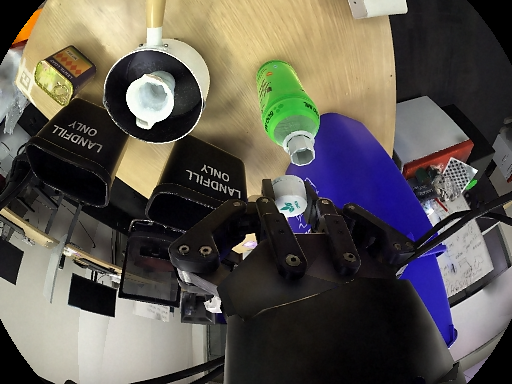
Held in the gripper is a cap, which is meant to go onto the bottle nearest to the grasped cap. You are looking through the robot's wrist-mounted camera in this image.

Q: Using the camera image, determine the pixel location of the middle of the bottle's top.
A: (302, 157)
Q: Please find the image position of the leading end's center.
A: (286, 187)
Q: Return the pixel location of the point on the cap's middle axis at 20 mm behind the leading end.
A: (289, 206)
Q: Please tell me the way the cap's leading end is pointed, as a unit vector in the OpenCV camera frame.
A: [0.00, -0.76, 0.65]
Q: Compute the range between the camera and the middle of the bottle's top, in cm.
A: 18.4 cm
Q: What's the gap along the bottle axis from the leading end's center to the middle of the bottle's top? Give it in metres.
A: 0.0295 m
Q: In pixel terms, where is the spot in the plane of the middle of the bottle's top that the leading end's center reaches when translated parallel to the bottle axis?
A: (282, 161)
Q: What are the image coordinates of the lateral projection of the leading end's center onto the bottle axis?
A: (309, 181)
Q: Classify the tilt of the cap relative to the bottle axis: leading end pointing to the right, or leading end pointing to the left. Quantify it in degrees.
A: Right, 1°
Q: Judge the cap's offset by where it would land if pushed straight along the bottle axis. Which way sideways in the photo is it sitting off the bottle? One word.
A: left
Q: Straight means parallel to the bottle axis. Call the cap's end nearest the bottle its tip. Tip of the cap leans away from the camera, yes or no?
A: Yes
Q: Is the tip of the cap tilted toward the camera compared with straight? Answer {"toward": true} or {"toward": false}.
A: {"toward": false}
